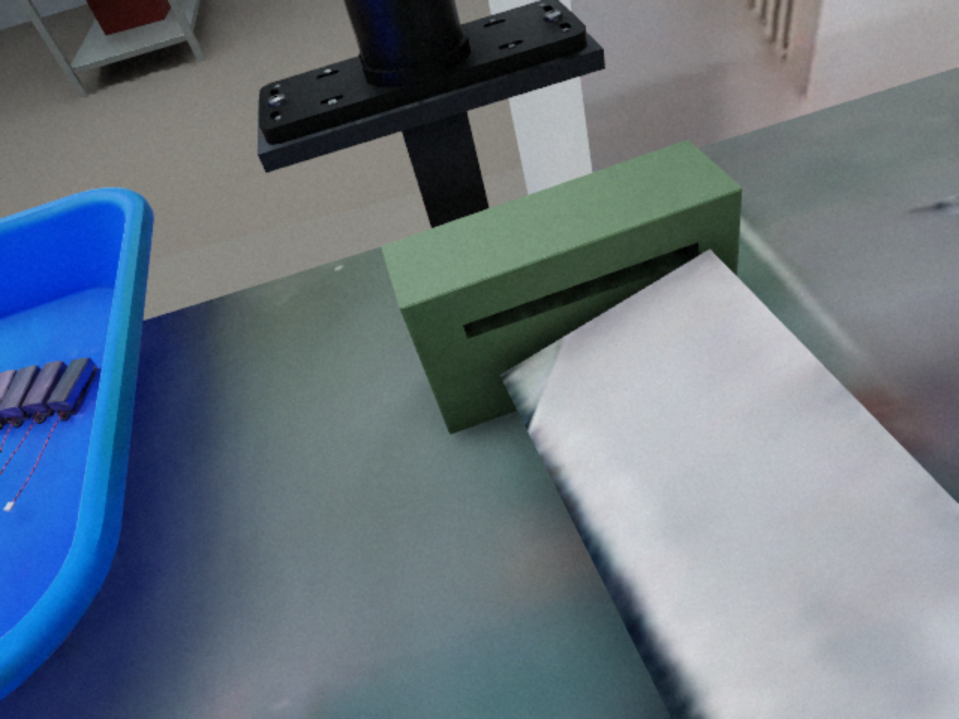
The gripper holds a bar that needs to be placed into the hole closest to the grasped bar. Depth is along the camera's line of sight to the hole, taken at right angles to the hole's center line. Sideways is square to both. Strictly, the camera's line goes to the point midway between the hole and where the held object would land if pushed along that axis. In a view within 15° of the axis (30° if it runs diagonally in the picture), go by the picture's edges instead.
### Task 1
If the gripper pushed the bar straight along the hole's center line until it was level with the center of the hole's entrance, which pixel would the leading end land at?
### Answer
[600, 310]

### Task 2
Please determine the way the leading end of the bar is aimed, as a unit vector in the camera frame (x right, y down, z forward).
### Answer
[-0.32, -0.66, 0.68]

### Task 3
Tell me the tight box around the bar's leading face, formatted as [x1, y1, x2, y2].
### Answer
[500, 251, 712, 380]

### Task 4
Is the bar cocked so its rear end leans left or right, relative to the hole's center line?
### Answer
right

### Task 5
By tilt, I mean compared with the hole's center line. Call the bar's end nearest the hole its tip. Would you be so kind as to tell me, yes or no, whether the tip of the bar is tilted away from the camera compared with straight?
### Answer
No

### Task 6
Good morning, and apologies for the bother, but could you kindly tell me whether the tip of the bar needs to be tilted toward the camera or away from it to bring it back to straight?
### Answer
Away

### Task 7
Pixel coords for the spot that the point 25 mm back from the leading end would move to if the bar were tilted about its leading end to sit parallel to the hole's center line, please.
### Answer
[637, 368]

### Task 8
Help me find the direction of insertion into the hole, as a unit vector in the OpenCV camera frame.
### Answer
[-0.26, -0.65, 0.72]

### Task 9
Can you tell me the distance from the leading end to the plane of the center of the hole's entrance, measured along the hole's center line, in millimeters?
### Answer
4.2

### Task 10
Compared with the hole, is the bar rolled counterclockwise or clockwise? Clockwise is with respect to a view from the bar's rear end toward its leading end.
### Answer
counterclockwise

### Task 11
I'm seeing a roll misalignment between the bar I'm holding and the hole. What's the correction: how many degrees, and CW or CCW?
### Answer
14° CW

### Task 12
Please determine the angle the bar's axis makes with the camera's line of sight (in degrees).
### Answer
50

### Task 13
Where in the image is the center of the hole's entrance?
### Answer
[582, 291]

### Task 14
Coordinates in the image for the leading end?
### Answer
[605, 318]

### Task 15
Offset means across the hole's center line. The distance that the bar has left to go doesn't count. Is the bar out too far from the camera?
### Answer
Yes

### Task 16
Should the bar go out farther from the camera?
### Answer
No
